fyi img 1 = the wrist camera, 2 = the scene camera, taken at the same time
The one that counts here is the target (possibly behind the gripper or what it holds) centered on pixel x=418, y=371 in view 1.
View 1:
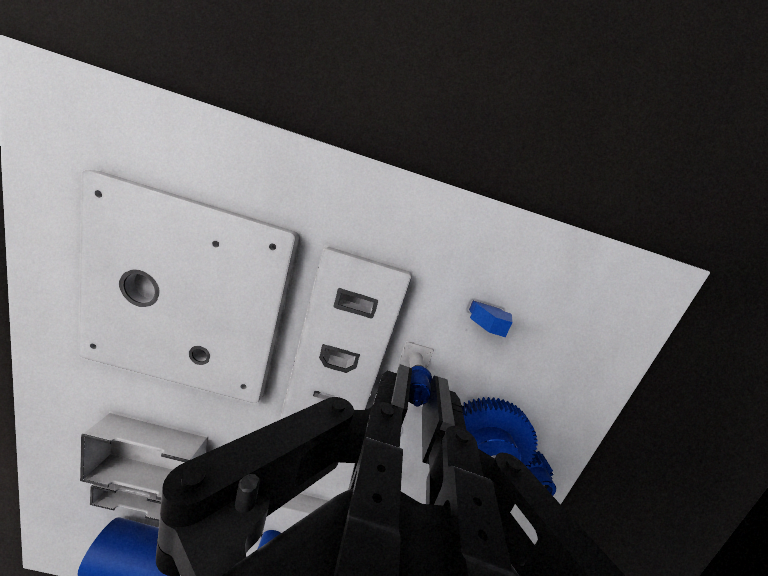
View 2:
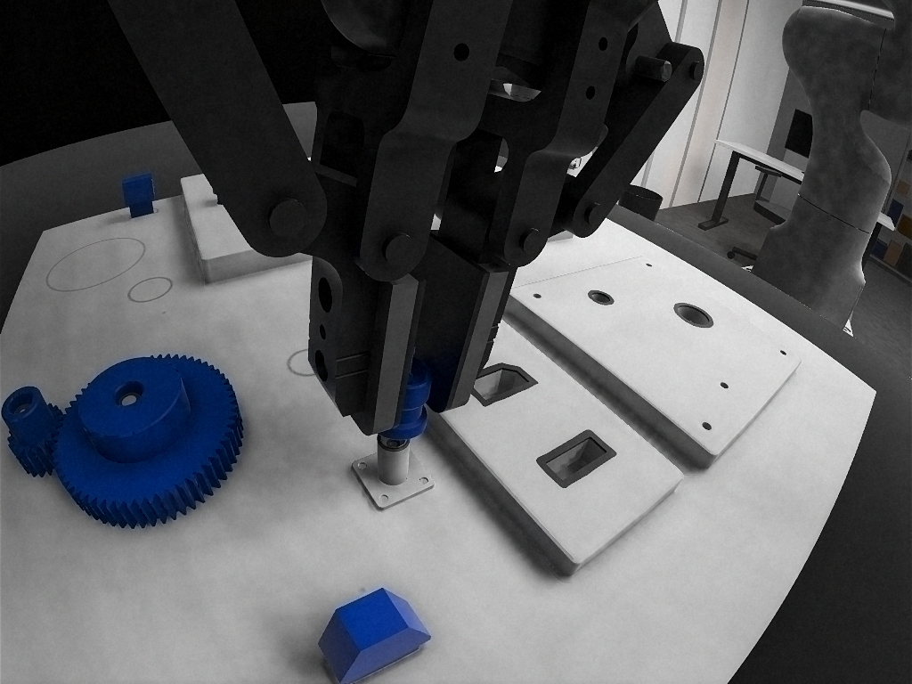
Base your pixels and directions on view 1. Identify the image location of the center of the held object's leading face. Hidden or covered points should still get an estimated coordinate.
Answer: [418, 377]
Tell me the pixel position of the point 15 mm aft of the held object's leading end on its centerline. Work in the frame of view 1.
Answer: [417, 394]
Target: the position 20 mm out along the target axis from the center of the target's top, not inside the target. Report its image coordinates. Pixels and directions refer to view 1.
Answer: [421, 393]
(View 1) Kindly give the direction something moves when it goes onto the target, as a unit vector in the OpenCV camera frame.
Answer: [0.01, -0.29, 0.96]
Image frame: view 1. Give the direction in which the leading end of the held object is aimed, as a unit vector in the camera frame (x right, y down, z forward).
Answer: [0.14, -0.30, 0.94]
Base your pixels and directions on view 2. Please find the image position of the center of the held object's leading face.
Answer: [396, 420]
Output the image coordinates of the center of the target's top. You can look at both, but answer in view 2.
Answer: [393, 437]
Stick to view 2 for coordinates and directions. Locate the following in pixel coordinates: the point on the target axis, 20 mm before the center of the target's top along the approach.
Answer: [395, 377]
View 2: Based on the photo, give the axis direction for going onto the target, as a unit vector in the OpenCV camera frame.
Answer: [-0.11, 0.80, 0.59]
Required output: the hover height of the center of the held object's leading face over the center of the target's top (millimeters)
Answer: 6.1
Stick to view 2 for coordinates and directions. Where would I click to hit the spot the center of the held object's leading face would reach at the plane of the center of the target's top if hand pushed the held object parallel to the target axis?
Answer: [395, 437]
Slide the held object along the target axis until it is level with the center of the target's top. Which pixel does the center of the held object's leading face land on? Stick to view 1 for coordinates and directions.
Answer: [417, 371]
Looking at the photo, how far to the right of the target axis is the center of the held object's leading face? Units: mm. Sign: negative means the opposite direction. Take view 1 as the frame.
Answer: -0.3
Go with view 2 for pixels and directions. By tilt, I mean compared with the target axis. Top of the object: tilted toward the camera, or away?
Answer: Away
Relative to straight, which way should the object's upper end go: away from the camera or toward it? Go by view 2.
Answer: Its upper end should go toward the camera.
